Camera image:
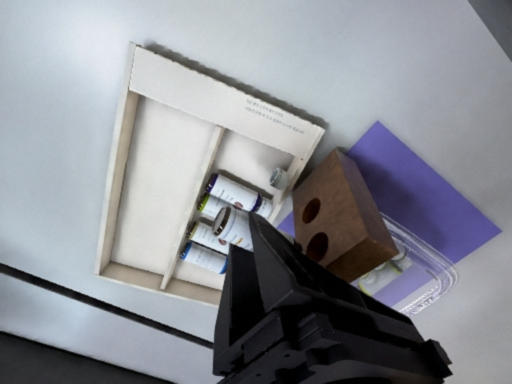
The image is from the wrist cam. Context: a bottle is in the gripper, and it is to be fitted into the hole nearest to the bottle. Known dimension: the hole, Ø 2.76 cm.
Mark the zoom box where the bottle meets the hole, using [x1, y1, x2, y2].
[240, 190, 390, 340]
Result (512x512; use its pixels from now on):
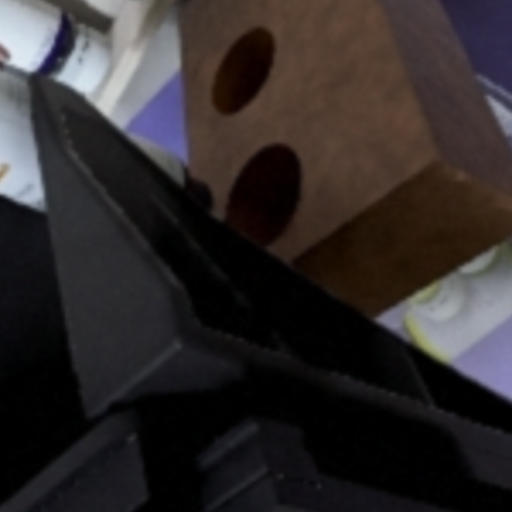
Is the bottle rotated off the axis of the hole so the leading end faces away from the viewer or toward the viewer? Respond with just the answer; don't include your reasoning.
away
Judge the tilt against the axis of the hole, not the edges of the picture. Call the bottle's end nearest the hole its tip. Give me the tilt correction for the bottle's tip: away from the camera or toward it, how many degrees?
Toward the camera, 5°
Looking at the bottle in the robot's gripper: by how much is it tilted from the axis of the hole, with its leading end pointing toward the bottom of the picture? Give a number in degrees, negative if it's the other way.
-1
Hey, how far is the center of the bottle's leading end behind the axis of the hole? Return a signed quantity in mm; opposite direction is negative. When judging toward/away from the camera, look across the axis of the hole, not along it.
3.1
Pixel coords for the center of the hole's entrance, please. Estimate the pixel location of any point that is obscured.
[261, 197]
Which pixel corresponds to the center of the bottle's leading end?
[188, 216]
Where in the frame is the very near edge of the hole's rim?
[295, 210]
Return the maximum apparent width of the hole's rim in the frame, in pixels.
115
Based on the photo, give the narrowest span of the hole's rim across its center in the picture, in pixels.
67
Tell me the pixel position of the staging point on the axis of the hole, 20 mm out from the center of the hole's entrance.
[194, 164]
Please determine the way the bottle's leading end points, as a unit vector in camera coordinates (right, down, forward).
[0.83, 0.43, 0.34]
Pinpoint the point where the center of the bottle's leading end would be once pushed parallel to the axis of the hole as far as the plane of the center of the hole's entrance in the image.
[236, 238]
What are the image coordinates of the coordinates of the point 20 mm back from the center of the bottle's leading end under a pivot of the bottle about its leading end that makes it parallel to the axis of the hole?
[118, 183]
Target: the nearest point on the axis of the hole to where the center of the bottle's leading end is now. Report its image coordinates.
[214, 173]
